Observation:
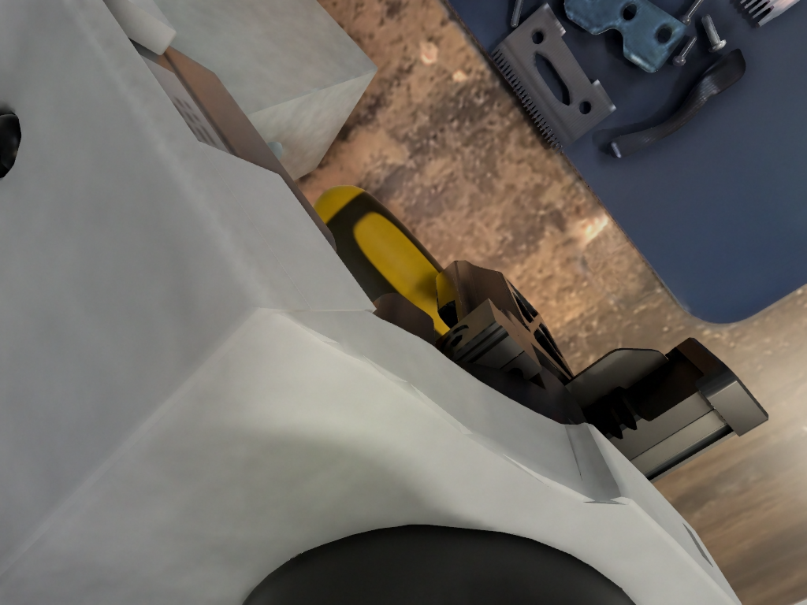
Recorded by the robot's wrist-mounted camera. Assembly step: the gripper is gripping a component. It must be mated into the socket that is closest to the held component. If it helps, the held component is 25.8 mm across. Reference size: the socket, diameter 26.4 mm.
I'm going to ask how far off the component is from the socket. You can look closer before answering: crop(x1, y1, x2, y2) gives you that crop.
crop(50, 80, 440, 470)
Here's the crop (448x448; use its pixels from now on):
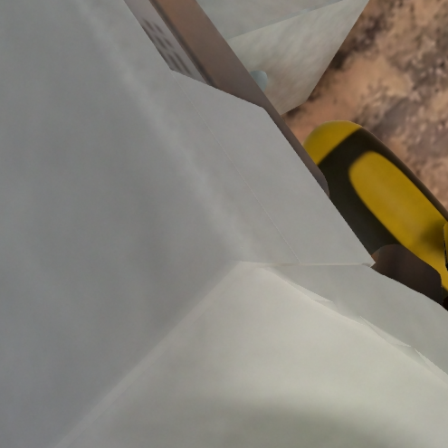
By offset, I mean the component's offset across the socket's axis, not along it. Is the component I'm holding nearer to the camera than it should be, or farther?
It's farther than it should be.
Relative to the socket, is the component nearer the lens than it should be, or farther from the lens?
Farther
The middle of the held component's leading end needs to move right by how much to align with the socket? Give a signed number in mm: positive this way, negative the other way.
-12.2
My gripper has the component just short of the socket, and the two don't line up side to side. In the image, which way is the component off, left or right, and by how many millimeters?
Right, 12.2 mm
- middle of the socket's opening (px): (228, 109)
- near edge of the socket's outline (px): (211, 96)
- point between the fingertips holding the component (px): (439, 259)
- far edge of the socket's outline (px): (241, 120)
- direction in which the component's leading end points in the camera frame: [-0.68, -0.73, -0.08]
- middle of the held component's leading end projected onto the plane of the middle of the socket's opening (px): (273, 91)
